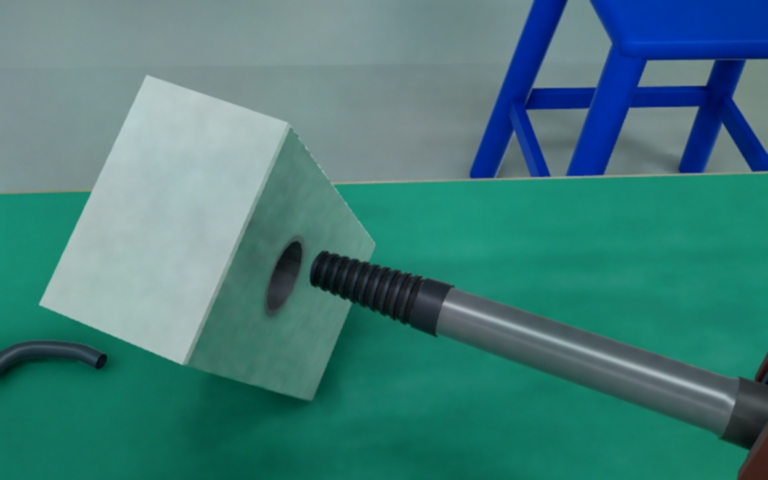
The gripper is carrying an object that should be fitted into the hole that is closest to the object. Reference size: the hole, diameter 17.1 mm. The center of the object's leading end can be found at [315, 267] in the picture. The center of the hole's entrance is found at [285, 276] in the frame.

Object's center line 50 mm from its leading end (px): [529, 340]
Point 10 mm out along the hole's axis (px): [323, 290]
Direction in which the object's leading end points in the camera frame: [-0.92, -0.30, 0.26]
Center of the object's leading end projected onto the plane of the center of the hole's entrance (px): [284, 255]

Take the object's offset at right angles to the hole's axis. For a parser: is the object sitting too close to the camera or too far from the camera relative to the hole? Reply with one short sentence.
It is too close to the camera.

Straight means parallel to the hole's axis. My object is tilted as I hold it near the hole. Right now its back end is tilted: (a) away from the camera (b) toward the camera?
b

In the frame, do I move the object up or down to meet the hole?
down

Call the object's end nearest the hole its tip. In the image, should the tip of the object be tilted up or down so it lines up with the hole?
up

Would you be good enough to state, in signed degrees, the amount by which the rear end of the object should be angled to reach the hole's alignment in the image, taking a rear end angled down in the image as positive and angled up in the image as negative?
+2°
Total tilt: 3°
